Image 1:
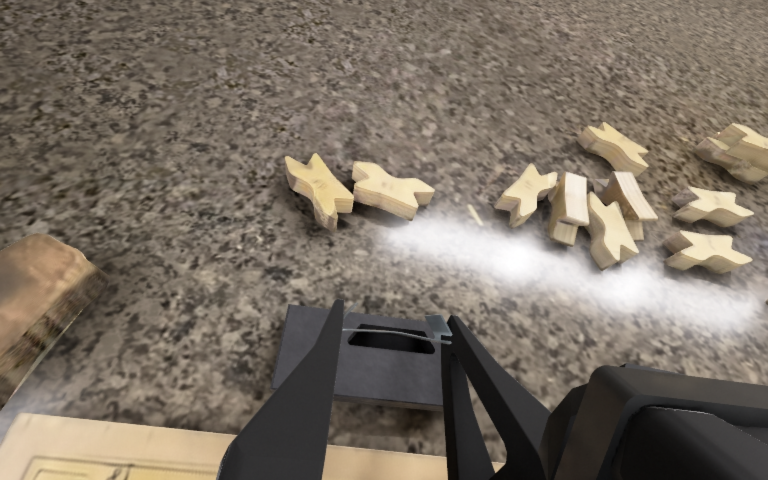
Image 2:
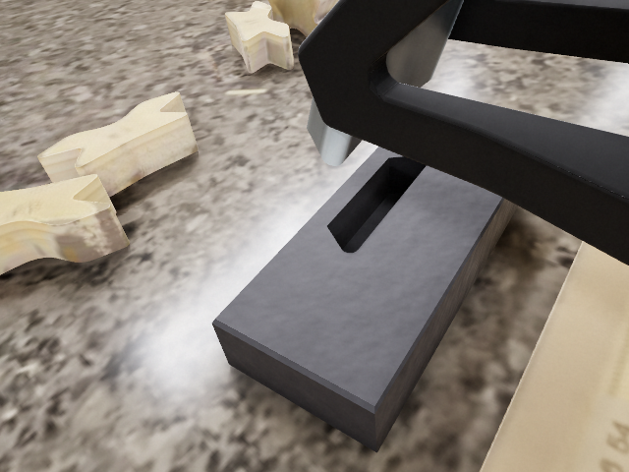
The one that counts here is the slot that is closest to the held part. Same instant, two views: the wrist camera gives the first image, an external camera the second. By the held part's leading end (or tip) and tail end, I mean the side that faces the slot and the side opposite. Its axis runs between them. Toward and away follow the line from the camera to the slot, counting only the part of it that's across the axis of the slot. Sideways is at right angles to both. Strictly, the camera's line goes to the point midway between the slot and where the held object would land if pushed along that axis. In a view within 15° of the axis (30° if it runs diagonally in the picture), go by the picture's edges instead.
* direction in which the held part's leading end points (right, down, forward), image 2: [-0.17, 0.62, 0.77]
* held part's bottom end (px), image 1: (387, 322)
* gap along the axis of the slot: 33.5 mm
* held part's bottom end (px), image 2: (370, 104)
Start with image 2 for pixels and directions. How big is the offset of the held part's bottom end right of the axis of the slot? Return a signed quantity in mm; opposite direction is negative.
-1.1
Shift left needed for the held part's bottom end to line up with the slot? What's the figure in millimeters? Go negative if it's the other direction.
-1.1
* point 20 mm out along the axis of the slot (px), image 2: (376, 134)
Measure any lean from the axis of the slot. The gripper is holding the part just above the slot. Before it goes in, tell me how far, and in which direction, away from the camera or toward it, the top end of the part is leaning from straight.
7 degrees, toward the camera
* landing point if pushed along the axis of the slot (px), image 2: (374, 215)
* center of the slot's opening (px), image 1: (392, 338)
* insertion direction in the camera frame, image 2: [0.11, 0.72, 0.68]
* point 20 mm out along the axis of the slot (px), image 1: (399, 326)
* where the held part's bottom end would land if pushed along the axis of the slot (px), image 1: (376, 343)
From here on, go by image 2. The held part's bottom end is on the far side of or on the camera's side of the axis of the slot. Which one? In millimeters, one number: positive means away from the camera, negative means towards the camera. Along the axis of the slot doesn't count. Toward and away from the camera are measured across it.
-8.7
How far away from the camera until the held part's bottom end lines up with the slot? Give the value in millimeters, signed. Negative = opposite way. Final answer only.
8.7
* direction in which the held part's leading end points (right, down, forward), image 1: [-0.18, 0.22, 0.96]
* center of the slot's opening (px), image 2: (378, 195)
